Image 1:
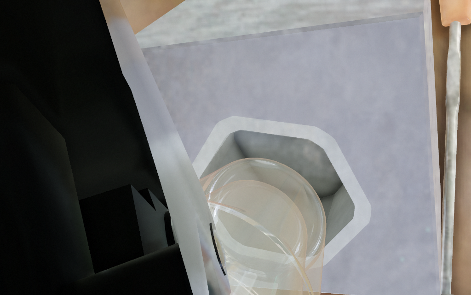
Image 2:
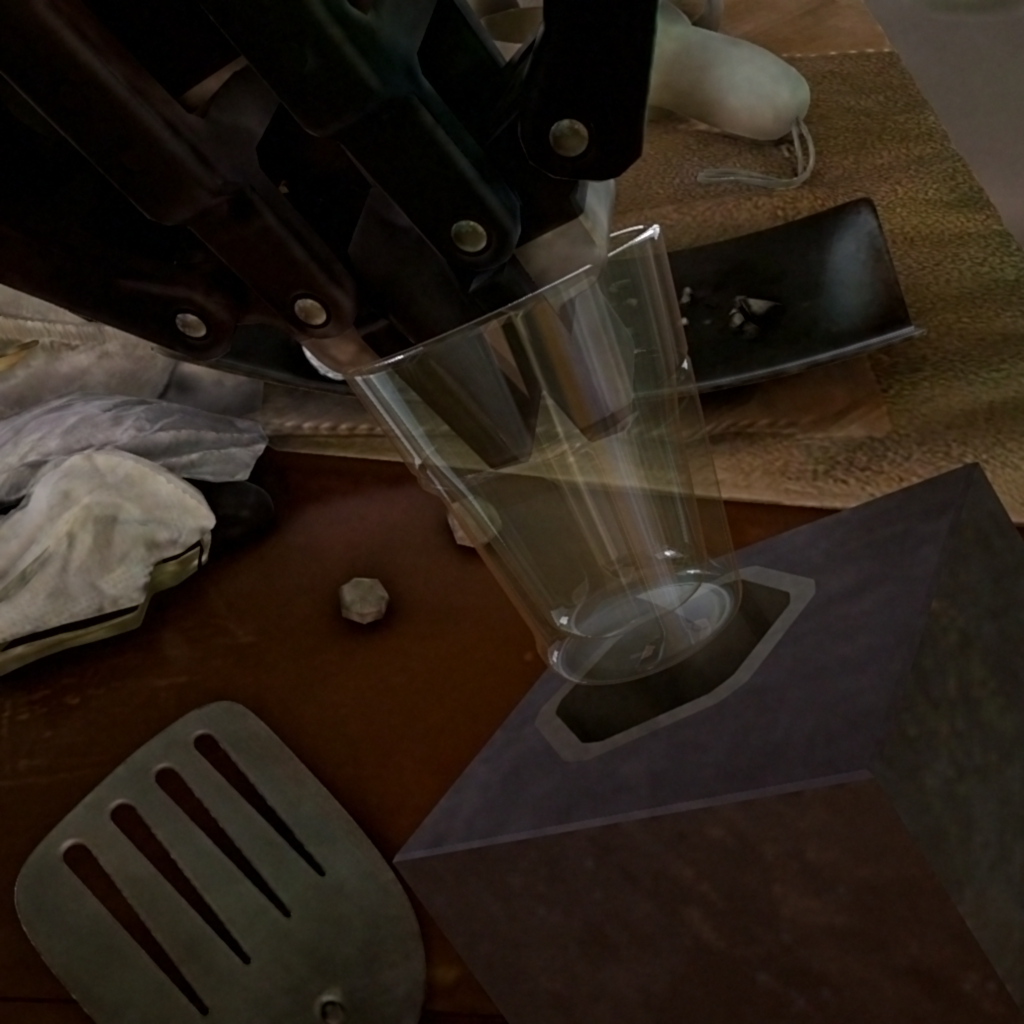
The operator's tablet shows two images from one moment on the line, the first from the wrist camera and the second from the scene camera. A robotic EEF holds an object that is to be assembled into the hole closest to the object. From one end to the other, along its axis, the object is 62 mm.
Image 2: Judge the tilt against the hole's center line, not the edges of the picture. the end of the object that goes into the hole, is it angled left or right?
left
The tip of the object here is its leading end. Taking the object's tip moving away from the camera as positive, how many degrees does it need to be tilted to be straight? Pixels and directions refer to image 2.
-7.3°
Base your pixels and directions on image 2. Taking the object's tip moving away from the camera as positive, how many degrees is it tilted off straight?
7.3°
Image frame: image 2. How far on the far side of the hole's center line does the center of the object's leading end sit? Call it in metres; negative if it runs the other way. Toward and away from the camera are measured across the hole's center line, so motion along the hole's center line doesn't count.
0.0029
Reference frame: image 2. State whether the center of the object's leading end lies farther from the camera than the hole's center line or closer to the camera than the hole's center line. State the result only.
farther
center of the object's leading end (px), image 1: (264, 214)
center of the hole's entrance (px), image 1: (273, 197)
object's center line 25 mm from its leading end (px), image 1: (233, 261)
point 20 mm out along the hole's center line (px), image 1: (252, 243)
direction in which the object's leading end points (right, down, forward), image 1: [0.35, -0.34, 0.88]
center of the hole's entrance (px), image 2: (667, 655)
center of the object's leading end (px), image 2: (645, 628)
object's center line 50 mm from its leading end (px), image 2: (528, 366)
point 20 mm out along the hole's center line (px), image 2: (605, 559)
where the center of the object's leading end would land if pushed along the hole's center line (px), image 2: (661, 652)
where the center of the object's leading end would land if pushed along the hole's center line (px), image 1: (269, 204)
